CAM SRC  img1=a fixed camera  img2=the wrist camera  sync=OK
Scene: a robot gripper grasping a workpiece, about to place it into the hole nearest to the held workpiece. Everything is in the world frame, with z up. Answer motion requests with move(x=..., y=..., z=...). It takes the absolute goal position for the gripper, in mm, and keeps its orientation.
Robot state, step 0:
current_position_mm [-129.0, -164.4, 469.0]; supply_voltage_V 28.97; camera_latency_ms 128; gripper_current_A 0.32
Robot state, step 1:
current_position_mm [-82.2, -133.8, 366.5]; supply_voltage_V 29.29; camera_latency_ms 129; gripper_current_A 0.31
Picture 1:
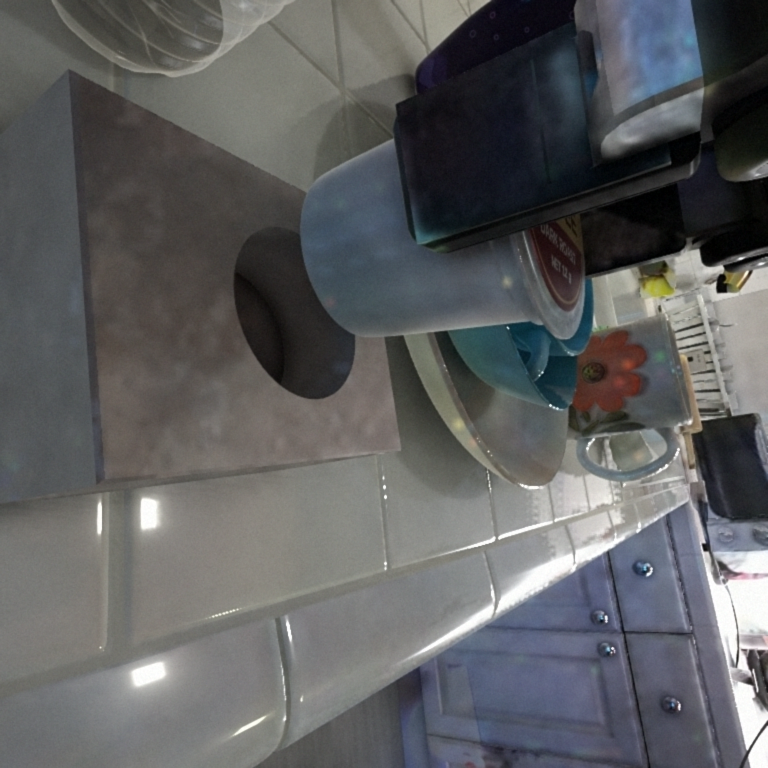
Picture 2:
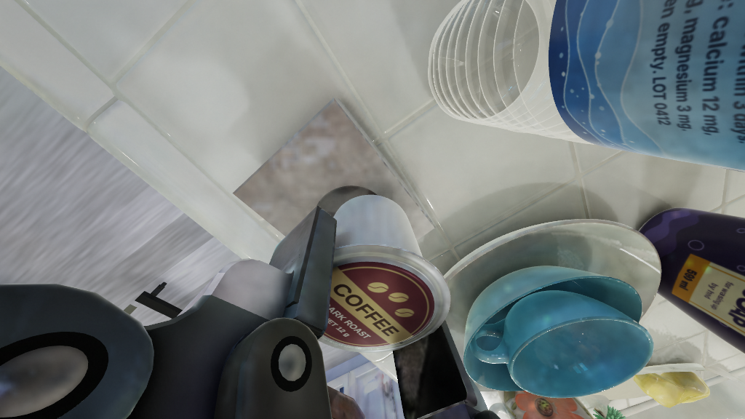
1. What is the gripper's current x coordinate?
-82.2 mm
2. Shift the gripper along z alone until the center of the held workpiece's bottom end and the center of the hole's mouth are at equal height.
move(x=-82.2, y=-133.8, z=352.4)
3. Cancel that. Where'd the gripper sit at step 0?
[-129.0, -164.4, 469.0]
